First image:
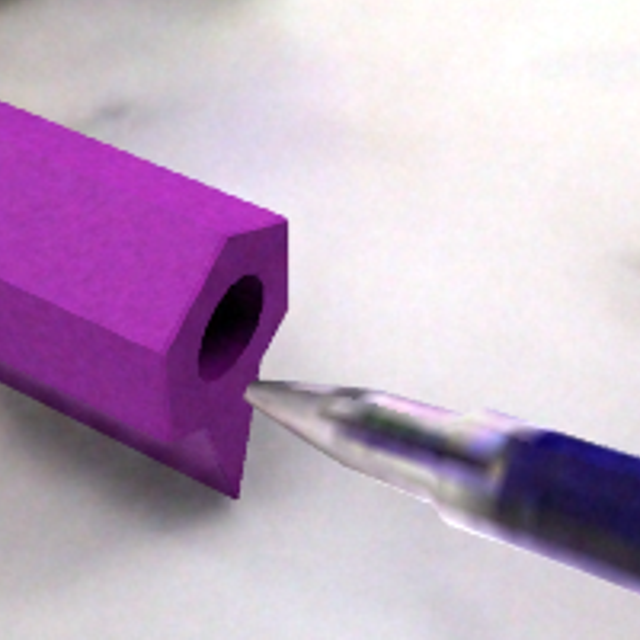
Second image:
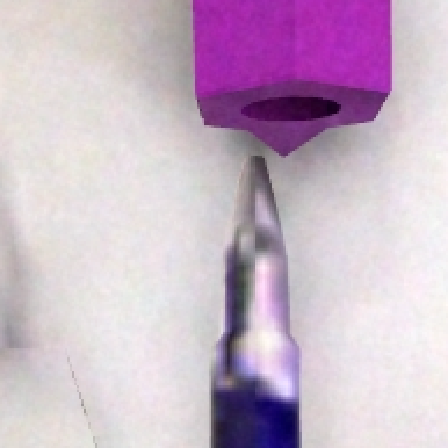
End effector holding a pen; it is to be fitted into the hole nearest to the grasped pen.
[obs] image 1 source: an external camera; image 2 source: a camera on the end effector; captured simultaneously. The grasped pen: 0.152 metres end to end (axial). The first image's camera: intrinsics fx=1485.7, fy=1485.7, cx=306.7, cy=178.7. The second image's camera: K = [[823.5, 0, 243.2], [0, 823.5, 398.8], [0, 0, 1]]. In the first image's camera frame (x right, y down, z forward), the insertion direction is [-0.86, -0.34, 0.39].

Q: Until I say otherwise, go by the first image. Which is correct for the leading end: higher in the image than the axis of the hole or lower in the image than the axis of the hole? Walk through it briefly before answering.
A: Leading end at [251, 391], hole at [231, 329]
Gap along the axis ≈ 5.8 mm
Pushed straight in, it lands at [206, 370]
Its miss has a component of 47.1 px down in the image
Scale that way ≈ 9.19 px/mm
Offset = 47.1 / 9.19 = 5.1 mm
Answer: lower
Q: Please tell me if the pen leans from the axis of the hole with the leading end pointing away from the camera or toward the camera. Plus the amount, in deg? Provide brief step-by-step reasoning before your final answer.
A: If it were straight, the pen would be seen about 68° from end-on
It's seen about 60° from end-on
Its tail end leans 68 - 60 = 8° toward the camera, so its leading end points away from the camera
Answer: away, 8 degrees
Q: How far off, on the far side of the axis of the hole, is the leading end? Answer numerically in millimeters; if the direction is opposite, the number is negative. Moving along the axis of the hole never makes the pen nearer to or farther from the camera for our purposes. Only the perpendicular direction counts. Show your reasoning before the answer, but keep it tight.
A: The first image: leading end at [251, 391], hole at [231, 329]
The second image: leading end at [254, 158], hole at [290, 110]
Let g be the gap along the axis, d the offset away from the first image's camera, and s the offset downward in the first image
s ≈ 5.1 mm
In the first image it looks 4.7 mm out along the axis: 0.92 g + 0.4 d - 0.01 s = 4.7
In the second image it looks -5.1 mm across the axis (right is positive): 0.57 d - 0.82 s = -5.1
Solving: g = 5.9 mm, d = -1.6 mm
Answer: -1.6
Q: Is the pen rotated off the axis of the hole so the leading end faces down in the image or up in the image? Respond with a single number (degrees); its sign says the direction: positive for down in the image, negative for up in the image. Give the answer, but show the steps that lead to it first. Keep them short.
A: Leading end at [251, 391]
30 mm back along its center line: [504, 477]
If it were straight, that would be at [505, 509]
The difference has a component of 29.0 px up in the image
At about 10.25 px/mm, that's 29.0 / 10.25 = 2.8 mm
Its tail end leans asin(2.8 / 30) = 5° that way, so its leading end points down in the image
Answer: 5
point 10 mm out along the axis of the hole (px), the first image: [309, 364]
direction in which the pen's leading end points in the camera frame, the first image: [-0.84, -0.21, 0.50]
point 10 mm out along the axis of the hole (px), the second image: [292, 186]
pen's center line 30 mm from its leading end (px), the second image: [256, 377]
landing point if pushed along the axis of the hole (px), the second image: [253, 115]
